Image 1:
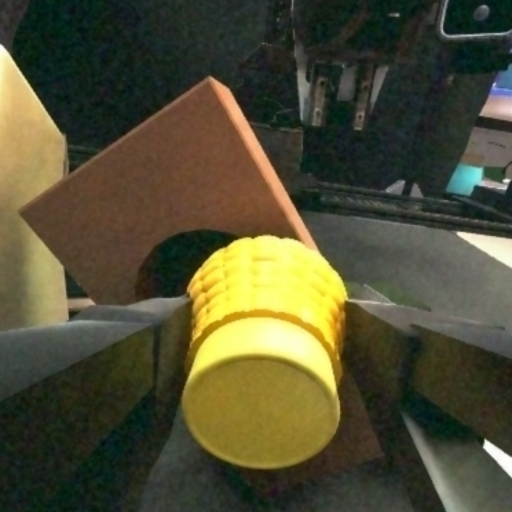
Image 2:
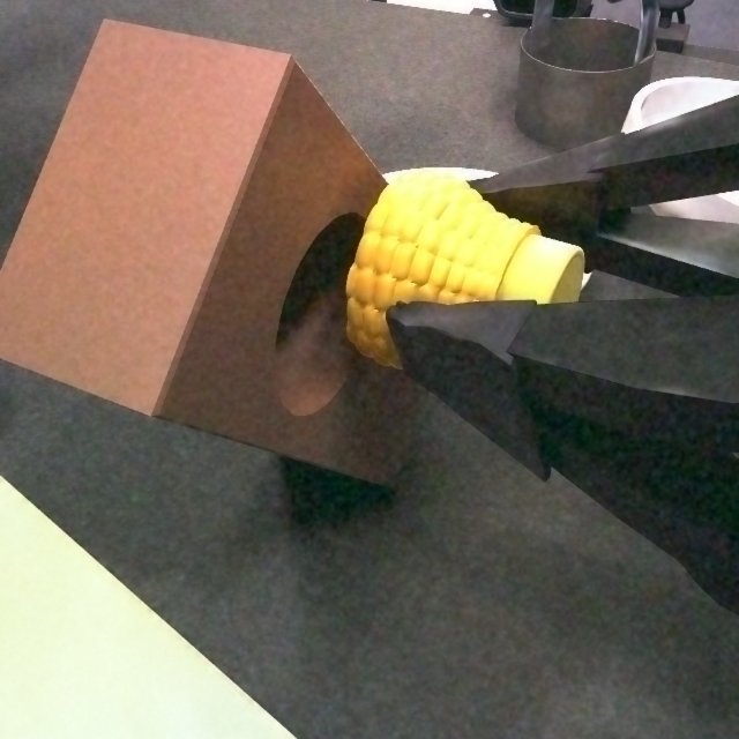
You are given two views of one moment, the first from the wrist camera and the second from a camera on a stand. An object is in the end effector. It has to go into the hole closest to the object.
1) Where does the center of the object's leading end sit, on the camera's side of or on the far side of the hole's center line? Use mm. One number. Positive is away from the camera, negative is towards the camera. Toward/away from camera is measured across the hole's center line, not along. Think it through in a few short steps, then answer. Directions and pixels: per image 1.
Image 1: leading end at (266, 304), hole at (209, 301)
Image 2: leading end at (389, 262), hole at (331, 316)
Let g be the gap along the axis, d the offset away from image 1's camera, and s the offset to the right in image 1
s ≈ 15.1 mm
In image 1 it looks -3.8 mm out along the axis: 0.5 g + 0.85 d - 0.13 s = -3.8
In image 2 it looks 8.1 mm out along the axis: 0.91 g + 0.27 d + 0.32 s = 8.1
Solving: g = 5.1 mm, d = -5.2 mm
Answer: -5.2
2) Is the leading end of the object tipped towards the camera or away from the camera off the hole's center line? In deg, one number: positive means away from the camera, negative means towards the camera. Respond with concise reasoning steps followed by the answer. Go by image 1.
If it were straight, the object would be seen about 29° from end-on
It's seen about 30° from end-on
Its back end leans 30 - 29 = 1° away from the camera, so its leading end points towards the camera
Answer: -1
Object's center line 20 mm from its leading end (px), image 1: (263, 353)
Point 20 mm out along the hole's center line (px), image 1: (194, 345)
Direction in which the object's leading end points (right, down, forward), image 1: [0.06, -0.40, 0.91]
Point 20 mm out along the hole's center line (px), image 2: (423, 344)
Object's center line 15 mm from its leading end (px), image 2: (457, 283)
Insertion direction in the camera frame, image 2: [-0.88, -0.29, 0.37]
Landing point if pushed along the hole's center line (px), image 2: (367, 256)
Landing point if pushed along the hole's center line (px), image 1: (267, 295)
